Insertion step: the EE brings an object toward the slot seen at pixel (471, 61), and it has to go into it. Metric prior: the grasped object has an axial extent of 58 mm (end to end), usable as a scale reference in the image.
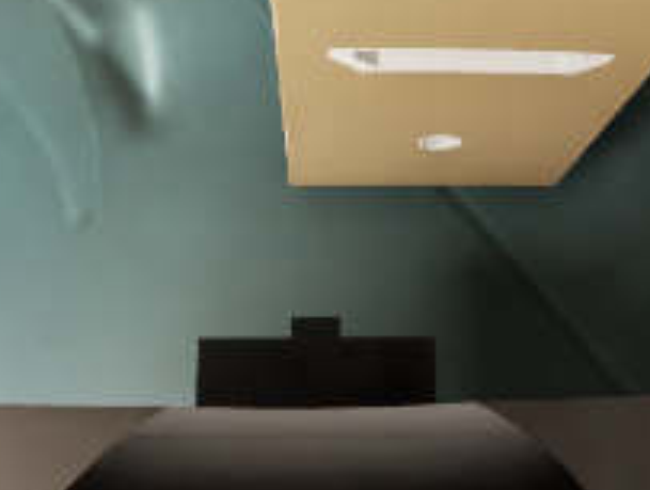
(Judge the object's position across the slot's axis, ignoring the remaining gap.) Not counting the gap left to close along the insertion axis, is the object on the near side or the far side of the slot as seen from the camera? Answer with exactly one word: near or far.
far

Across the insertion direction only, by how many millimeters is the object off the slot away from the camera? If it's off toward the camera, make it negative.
+2.4 mm

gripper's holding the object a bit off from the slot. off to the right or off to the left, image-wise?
to the left

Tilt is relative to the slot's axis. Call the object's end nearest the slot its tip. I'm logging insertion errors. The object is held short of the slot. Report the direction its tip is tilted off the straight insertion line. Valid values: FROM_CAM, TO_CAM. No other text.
FROM_CAM

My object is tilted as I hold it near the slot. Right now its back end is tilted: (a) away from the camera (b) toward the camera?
b

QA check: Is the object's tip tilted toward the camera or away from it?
The tip is tilted 10° away from the camera.
